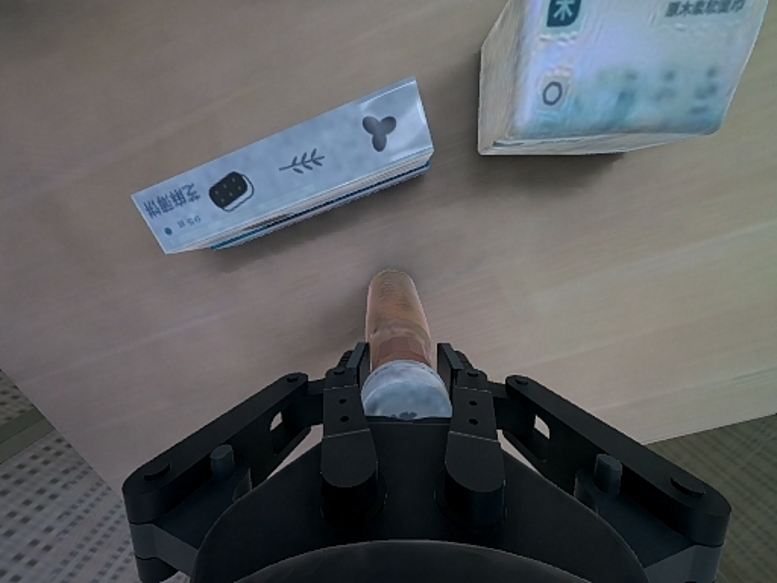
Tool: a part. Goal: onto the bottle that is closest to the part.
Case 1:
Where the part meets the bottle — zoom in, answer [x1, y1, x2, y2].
[300, 310, 460, 470]
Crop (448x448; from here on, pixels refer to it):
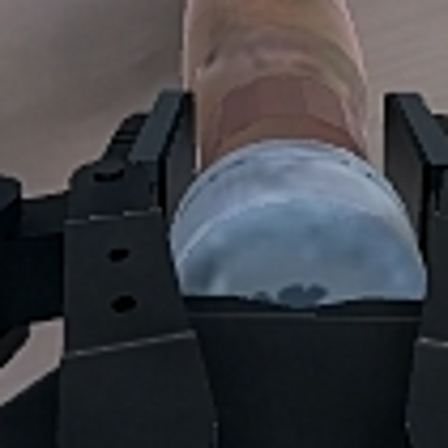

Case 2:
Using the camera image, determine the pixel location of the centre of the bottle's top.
(285, 188)

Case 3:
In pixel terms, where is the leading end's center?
(290, 252)

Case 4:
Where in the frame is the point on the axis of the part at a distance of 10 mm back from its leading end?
(293, 290)

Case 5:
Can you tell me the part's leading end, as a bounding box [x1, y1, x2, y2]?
[169, 137, 413, 360]

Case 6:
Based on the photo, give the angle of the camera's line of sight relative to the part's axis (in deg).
33

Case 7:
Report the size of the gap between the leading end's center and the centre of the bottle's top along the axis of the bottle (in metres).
0.0215

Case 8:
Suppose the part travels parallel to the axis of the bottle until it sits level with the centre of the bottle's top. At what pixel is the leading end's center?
(285, 175)

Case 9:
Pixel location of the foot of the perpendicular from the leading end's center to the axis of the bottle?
(290, 267)

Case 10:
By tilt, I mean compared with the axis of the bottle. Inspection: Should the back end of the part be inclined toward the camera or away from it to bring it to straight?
The back end should be inclined 8° away from the camera.

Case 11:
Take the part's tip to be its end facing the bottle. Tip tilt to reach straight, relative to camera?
8° toward the camera.

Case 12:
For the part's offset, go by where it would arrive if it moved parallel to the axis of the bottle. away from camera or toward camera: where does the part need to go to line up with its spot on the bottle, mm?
away from camera, 3.2 mm

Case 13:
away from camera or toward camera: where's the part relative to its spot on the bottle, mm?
toward camera, 3.2 mm
